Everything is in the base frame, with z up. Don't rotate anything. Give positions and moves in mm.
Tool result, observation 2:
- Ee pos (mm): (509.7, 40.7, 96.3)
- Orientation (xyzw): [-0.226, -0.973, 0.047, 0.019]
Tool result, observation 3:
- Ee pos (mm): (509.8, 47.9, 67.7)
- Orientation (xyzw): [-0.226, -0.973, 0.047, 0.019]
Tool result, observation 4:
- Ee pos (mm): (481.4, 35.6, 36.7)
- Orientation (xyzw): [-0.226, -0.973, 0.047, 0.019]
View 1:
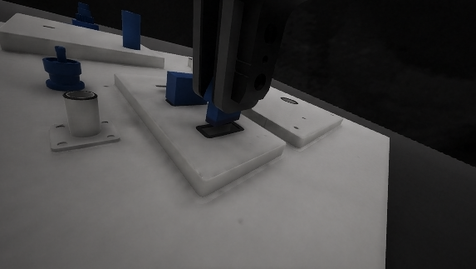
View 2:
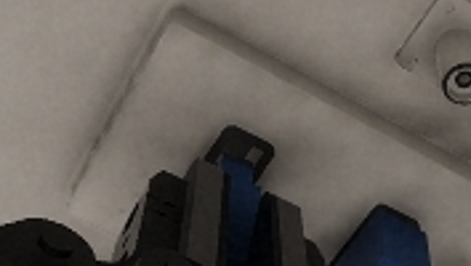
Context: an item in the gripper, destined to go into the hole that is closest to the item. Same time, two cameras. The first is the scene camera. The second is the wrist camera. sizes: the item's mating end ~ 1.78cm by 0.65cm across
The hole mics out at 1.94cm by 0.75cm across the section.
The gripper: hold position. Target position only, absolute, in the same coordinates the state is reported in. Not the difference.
(481.4, 35.6, 36.7)
